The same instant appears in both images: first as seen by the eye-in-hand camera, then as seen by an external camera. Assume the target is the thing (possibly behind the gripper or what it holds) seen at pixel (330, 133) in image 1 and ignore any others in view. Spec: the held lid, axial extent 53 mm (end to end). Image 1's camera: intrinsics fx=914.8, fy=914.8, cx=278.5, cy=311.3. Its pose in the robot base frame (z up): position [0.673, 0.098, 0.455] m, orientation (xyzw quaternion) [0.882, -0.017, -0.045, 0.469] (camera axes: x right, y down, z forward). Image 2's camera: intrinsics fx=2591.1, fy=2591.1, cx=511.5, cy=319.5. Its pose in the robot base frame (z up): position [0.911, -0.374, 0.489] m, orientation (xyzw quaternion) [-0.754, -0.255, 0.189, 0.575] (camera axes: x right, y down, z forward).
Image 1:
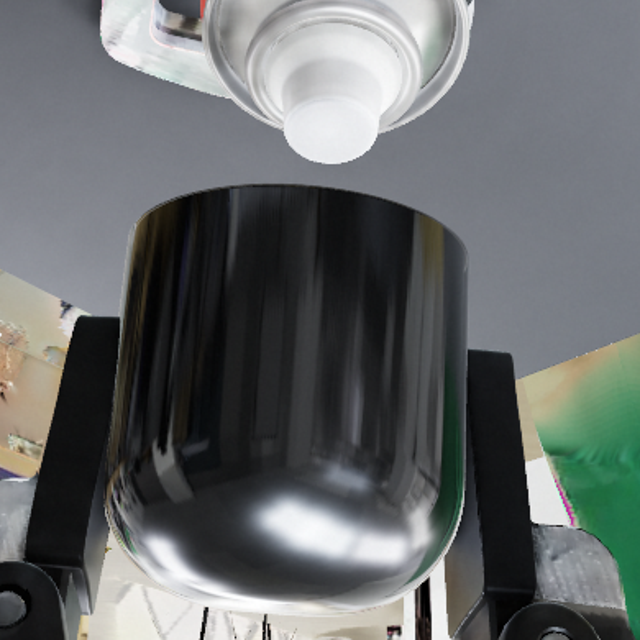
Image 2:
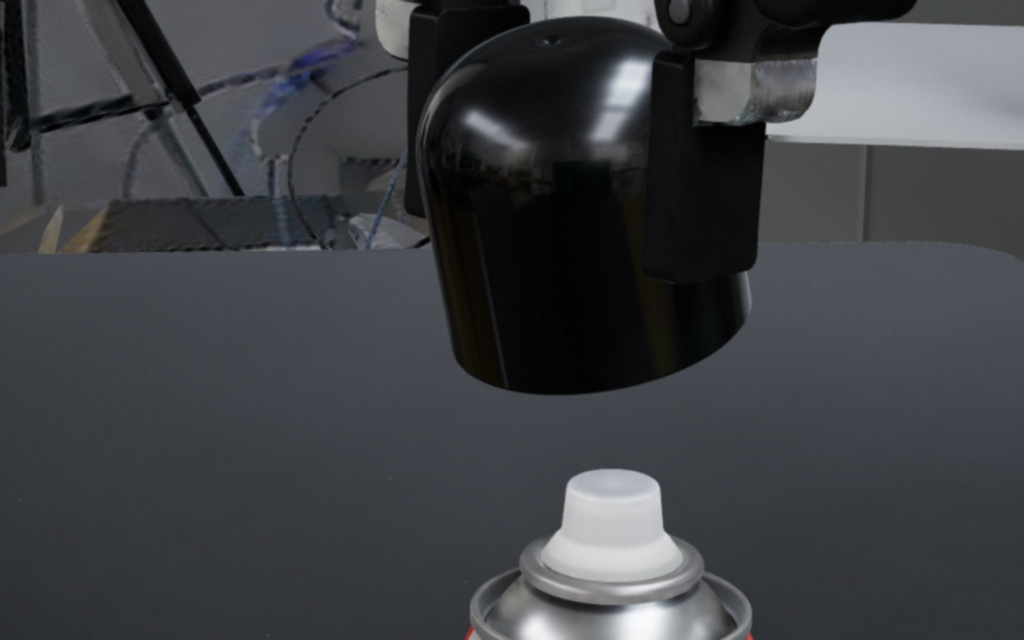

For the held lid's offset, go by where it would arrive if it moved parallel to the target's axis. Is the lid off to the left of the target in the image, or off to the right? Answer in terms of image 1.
It's off to the left.
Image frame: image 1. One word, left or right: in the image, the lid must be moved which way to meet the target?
right
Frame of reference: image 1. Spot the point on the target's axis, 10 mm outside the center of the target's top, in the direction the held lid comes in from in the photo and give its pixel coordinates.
(328, 176)
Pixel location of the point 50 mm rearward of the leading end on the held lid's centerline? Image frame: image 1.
(273, 592)
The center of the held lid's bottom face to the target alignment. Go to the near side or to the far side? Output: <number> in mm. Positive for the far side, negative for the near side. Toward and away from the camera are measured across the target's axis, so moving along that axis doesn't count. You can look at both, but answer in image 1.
0.8
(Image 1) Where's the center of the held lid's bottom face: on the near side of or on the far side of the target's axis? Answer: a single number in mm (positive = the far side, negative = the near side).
-0.8
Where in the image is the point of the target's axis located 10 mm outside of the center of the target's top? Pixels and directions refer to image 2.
(614, 428)
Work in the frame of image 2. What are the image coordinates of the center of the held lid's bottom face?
(600, 321)
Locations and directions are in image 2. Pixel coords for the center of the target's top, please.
(613, 482)
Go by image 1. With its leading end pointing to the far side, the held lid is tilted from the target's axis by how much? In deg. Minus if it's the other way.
-15
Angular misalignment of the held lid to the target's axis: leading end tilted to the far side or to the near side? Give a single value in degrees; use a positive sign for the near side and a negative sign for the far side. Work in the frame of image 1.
15
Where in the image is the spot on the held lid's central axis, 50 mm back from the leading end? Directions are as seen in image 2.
(553, 55)
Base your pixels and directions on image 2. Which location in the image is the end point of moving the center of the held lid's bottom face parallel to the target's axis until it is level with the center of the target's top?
(597, 476)
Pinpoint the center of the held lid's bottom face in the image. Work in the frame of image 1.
(297, 259)
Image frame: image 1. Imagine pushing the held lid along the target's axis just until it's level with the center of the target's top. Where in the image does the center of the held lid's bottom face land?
(306, 129)
